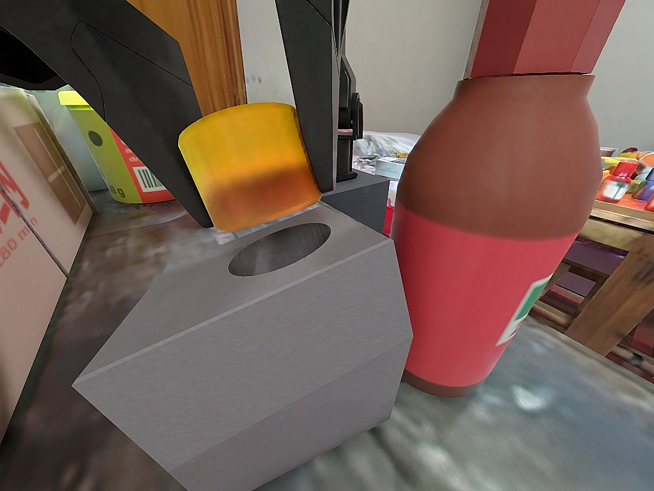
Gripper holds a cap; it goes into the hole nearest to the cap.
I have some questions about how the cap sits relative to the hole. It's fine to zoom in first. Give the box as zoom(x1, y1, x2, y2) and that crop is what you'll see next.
zoom(200, 90, 430, 320)
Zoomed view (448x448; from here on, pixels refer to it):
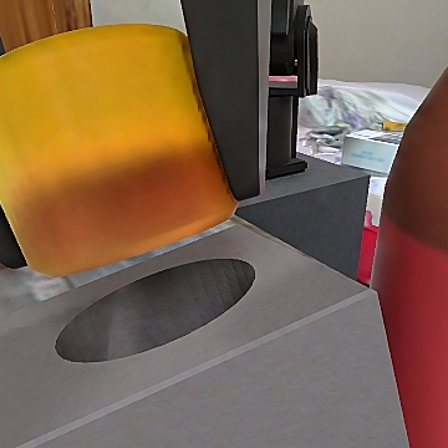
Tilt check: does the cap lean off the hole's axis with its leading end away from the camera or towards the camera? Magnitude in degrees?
7 degrees towards
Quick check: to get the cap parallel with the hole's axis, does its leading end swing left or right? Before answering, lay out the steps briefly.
Leading end at [143, 243]
20 mm back along its center line: [96, 115]
If it were straight, that would be at [90, 114]
The difference has a component of 5.5 px right
At about 6.95 px/mm, that's 5.5 / 6.95 = 0.8 mm
Its tail end leans asin(0.8 / 20) = 2° that way, so its leading end points left
Answer: right
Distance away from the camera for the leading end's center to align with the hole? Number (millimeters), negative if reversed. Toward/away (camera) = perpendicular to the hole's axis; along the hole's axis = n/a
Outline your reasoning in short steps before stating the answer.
Leading end at [143, 243], hole at [156, 302]
Gap along the axis ≈ 10.2 mm
Pushed straight in, it lands at [167, 299]
Its miss has a component of 1.2 px towards the camera
Scale that way ≈ 1.93 px/mm
Offset = 1.2 / 1.93 = 0.6 mm
Answer: 0.6
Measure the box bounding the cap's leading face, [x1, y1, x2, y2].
[39, 211, 241, 281]
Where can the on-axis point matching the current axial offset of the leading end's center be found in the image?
[133, 246]
